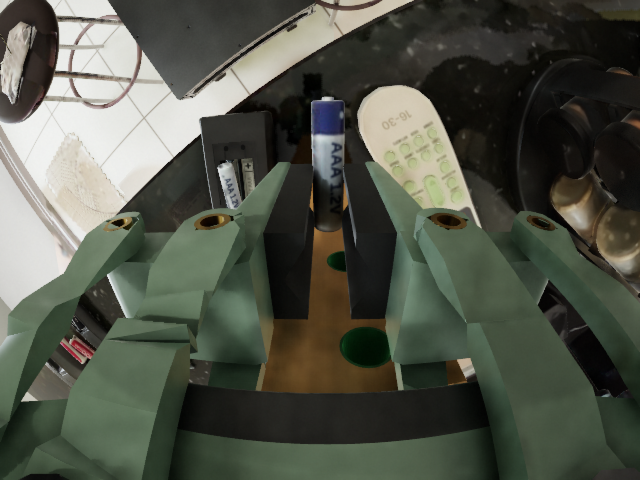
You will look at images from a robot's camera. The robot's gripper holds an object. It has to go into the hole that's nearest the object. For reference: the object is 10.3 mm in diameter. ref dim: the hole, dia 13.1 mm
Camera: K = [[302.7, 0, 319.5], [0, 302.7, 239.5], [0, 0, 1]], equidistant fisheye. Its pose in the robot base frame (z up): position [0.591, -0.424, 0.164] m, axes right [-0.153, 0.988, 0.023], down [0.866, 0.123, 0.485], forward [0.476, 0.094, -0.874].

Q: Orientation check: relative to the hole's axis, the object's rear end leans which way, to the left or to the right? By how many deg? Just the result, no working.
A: 0°

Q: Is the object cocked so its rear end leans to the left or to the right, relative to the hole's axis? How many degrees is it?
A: 0°

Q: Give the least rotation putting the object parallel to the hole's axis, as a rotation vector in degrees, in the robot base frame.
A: [0, 0, 0]

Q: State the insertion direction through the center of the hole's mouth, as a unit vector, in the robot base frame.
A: [0.99, 0.16, 0.00]

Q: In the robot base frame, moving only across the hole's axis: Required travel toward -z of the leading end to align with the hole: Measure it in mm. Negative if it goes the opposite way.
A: -2.6
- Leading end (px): (328, 227)
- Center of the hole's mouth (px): (346, 260)
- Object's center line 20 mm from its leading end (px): (328, 172)
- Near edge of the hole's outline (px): (346, 271)
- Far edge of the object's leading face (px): (328, 220)
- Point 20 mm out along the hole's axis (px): (348, 210)
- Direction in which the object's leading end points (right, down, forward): [0.01, 0.87, 0.49]
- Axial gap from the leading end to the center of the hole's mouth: 12.6 mm
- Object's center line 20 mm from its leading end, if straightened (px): (328, 172)
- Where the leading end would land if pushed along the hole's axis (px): (328, 257)
